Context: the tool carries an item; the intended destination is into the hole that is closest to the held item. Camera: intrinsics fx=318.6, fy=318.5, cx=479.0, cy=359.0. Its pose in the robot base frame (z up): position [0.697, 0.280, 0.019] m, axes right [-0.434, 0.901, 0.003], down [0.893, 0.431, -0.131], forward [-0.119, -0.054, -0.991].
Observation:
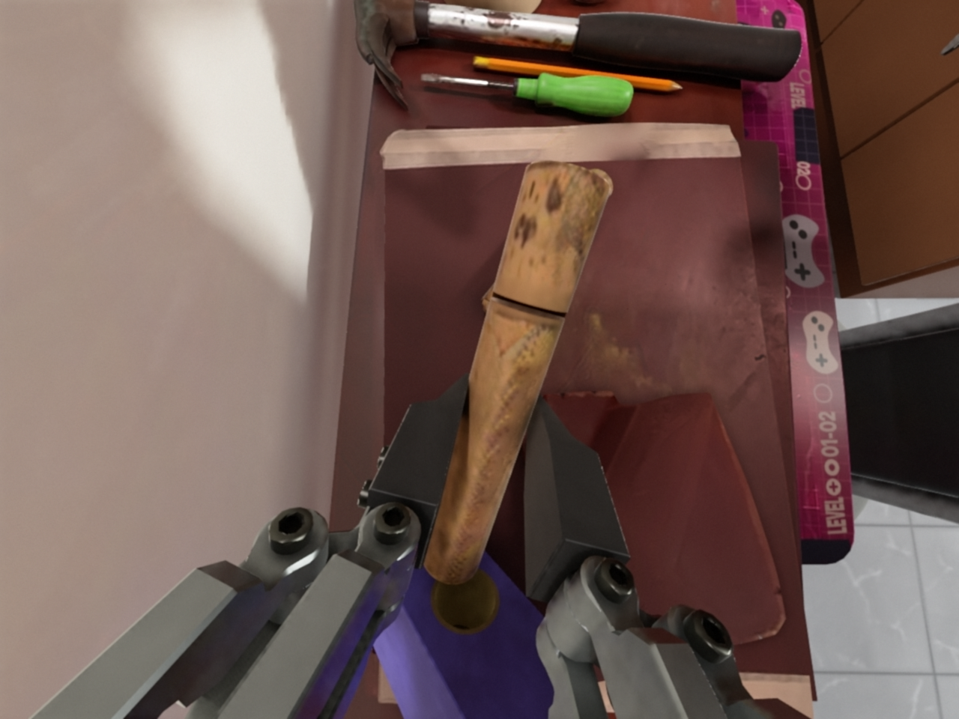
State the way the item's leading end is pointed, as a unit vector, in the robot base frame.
[0.90, 0.15, -0.42]

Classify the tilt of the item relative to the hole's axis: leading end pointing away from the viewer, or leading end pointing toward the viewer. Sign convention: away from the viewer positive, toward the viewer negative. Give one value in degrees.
+1

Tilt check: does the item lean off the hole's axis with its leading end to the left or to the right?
left

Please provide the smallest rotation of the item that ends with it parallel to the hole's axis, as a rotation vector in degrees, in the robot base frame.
[4, 0, 8]

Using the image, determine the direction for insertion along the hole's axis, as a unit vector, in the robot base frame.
[0.86, 0.29, -0.41]

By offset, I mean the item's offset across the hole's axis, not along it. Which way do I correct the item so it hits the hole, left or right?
right

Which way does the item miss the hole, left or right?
left

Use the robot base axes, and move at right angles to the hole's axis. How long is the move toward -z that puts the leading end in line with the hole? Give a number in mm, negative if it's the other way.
-1

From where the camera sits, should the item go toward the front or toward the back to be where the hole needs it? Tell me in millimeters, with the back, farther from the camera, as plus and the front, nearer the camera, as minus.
-1 mm

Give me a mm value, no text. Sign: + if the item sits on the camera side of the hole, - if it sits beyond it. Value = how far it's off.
-1

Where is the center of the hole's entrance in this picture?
(465, 596)

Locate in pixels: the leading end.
(450, 556)

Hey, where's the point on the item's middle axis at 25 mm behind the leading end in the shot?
(465, 508)

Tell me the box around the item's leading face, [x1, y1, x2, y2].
[421, 532, 478, 585]

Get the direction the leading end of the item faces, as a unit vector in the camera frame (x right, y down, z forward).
[-0.26, 0.92, 0.30]

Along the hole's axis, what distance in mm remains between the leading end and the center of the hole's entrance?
18 mm

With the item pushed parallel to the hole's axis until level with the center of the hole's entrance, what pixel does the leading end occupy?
(446, 590)

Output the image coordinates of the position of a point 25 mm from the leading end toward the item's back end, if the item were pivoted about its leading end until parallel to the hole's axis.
(455, 505)
